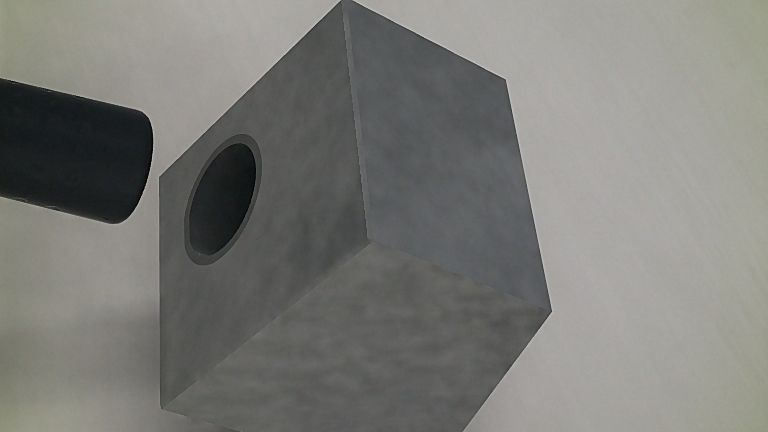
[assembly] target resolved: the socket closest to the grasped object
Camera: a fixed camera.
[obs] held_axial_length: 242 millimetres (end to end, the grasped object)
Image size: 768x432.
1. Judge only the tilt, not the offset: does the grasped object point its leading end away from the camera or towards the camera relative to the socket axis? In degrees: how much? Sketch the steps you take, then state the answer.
If it were straight, the grasped object would be seen about 66° from end-on
It's seen about 72° from end-on
Its tail end leans 72 - 66 = 6° away from the camera, so its leading end points towards the camera
Answer: towards, 6°
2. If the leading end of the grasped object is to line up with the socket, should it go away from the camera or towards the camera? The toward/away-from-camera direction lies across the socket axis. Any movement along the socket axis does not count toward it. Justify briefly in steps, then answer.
Leading end at (134, 169), socket at (221, 199)
Gap along the axis ≈ 17.2 mm
Pushed straight in, it lands at (209, 198)
Its miss has a component of 11.5 px away from the camera
Scale that way ≈ 2.33 px/mm
Offset = 11.5 / 2.33 = 4.9 mm
Answer: towards
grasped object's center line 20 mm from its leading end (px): (32, 144)
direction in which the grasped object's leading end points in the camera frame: [0.86, 0.21, 0.46]
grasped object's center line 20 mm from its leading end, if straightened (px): (40, 132)
